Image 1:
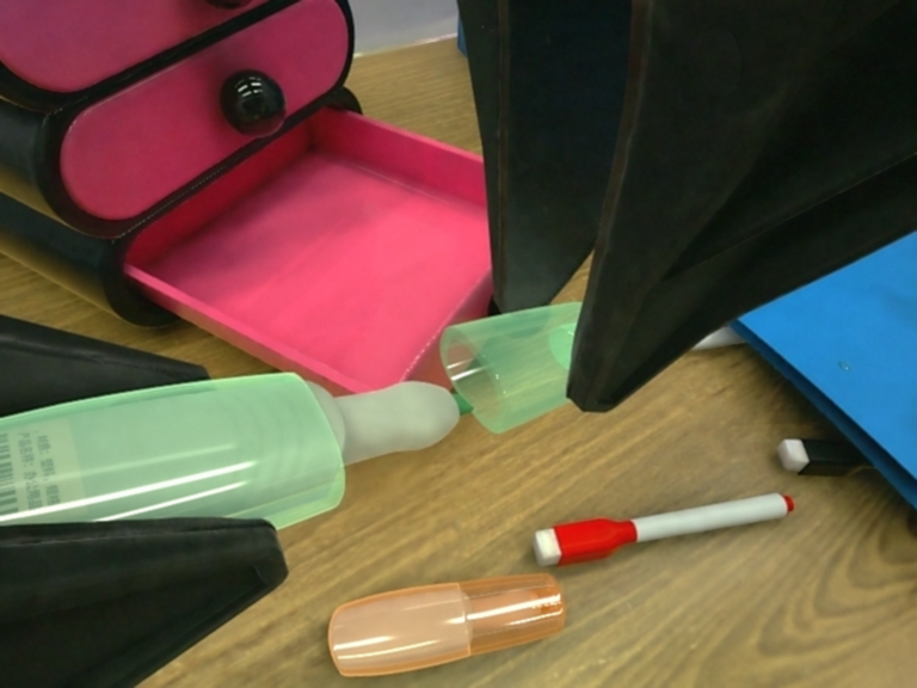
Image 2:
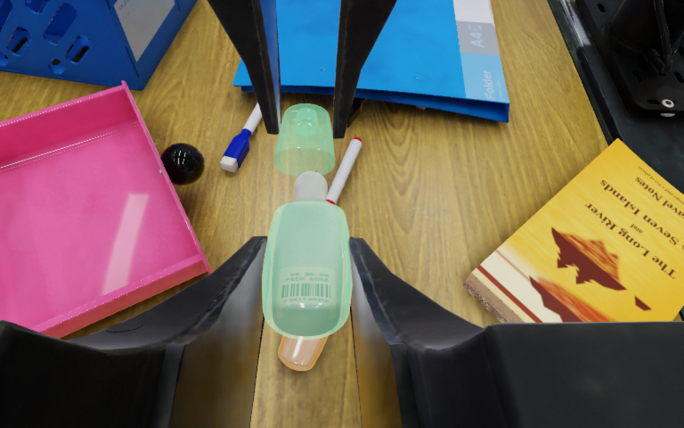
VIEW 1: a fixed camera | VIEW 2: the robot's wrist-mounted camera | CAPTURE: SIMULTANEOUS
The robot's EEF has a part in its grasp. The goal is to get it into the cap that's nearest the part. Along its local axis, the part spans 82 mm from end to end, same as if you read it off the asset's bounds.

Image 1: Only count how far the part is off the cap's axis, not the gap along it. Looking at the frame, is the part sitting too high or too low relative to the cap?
Too low

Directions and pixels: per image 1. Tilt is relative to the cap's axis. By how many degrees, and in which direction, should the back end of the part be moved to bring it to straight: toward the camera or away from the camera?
9°, away from the camera

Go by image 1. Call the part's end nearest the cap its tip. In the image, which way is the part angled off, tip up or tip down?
Tip down

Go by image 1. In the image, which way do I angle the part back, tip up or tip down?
Tip up

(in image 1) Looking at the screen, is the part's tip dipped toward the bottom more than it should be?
Yes
